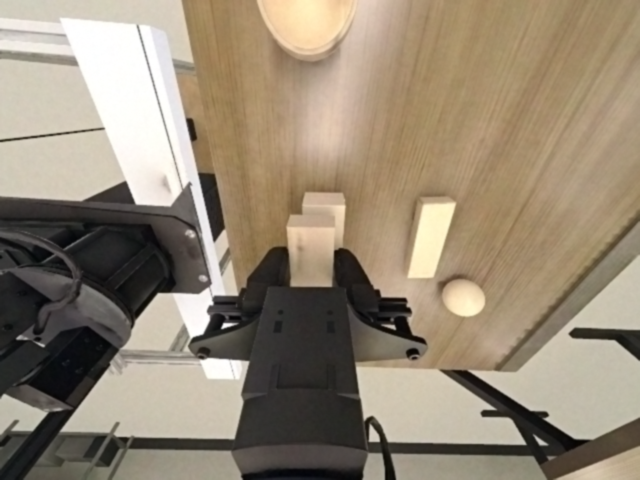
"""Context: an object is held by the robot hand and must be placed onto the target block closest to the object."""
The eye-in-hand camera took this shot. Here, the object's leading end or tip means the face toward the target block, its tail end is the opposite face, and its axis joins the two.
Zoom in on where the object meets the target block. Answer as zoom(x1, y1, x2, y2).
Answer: zoom(240, 140, 390, 290)
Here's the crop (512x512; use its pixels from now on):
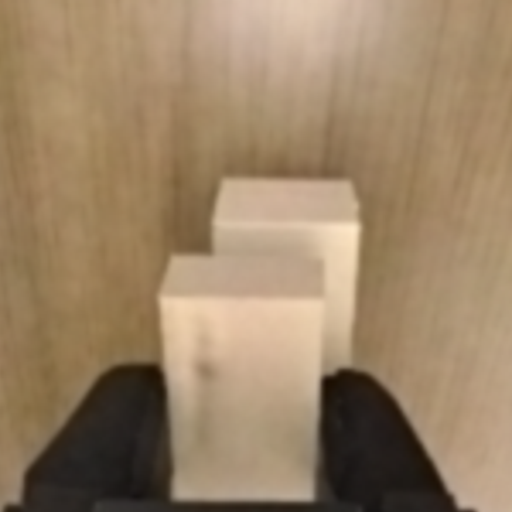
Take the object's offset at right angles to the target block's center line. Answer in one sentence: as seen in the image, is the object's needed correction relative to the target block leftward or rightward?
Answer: Its needed correction is rightward.
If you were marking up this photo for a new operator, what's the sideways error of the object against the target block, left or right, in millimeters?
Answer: Left, 8.0 mm
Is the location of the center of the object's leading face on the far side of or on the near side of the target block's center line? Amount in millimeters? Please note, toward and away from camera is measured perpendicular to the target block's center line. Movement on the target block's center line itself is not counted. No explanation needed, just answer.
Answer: 1.2 mm to the near side
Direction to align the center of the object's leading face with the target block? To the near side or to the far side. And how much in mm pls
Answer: 1.2 mm to the far side
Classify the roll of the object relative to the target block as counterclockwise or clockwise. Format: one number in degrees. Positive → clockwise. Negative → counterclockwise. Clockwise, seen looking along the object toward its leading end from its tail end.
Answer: 1.0
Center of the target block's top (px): (284, 350)
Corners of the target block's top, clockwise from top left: (210, 222), (362, 223), (345, 454), (220, 454)
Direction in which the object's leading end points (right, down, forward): [0.00, -0.56, 0.83]
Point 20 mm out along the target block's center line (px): (285, 406)
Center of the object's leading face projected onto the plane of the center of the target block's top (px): (248, 345)
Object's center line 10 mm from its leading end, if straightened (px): (245, 419)
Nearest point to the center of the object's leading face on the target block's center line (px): (285, 392)
